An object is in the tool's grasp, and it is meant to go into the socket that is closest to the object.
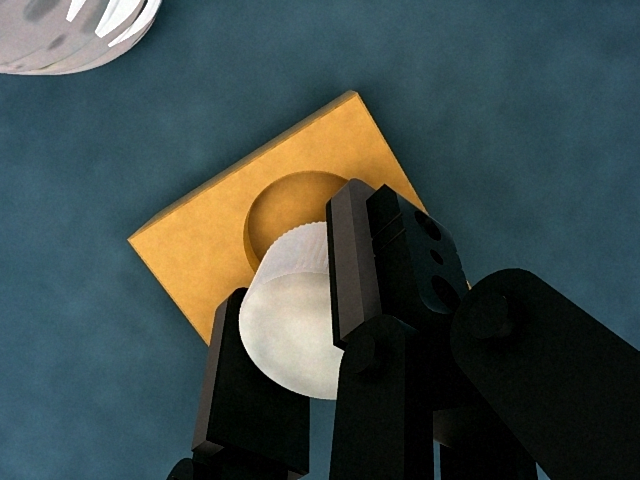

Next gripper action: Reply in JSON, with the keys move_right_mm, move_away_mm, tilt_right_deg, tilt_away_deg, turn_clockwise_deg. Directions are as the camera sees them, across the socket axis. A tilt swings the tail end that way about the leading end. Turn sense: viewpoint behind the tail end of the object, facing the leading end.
{"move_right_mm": -4.8, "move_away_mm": -2.0, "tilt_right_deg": 12, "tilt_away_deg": -14, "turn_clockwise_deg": 0}
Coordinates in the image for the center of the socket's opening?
(312, 238)
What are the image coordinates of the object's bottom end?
(334, 287)
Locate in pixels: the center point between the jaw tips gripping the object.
(316, 285)
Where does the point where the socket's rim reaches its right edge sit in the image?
(381, 236)
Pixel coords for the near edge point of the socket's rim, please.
(309, 170)
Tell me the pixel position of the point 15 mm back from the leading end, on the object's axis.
(320, 332)
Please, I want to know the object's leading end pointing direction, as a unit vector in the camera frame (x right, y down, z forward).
[0.19, -0.50, 0.84]
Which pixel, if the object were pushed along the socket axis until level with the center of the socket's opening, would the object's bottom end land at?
(330, 245)
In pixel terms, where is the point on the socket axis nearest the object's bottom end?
(311, 279)
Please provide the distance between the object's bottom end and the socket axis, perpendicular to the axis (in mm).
5.2 mm
